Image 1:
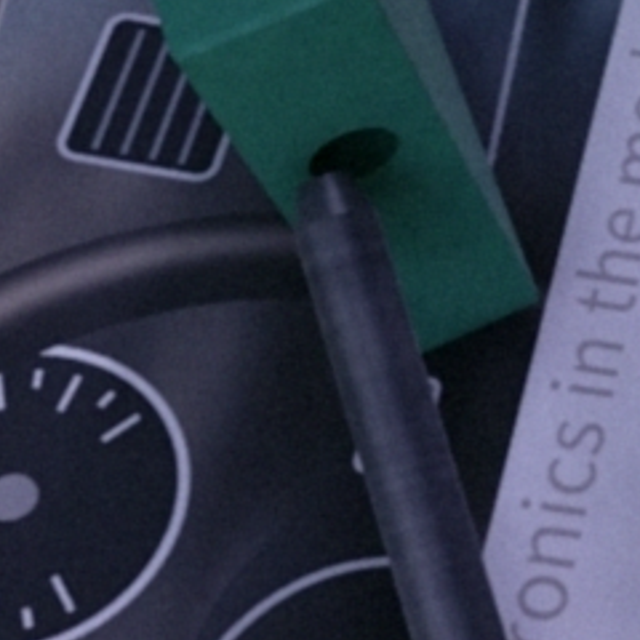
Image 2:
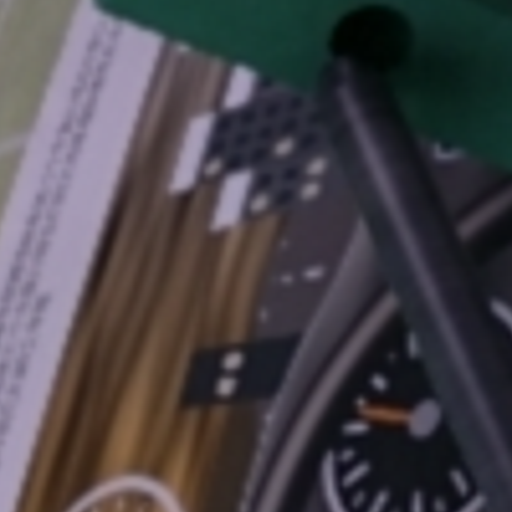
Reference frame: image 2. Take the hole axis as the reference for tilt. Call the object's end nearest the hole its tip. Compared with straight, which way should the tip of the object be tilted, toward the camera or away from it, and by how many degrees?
Away from the camera, 11.6°

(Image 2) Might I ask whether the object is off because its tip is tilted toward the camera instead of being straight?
Yes

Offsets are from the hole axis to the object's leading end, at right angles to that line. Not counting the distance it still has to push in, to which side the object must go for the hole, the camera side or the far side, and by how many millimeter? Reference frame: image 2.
To the camera side, 0.8 mm.

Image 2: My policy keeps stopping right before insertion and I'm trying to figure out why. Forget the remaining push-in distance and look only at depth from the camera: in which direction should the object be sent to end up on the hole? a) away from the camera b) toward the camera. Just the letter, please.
b

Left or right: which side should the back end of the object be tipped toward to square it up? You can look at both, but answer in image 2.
Left

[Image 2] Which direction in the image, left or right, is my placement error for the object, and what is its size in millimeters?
Left, 2.8 mm

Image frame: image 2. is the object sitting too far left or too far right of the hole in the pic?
too far left

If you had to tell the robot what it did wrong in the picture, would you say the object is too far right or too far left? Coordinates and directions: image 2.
I'd say it's too far left.
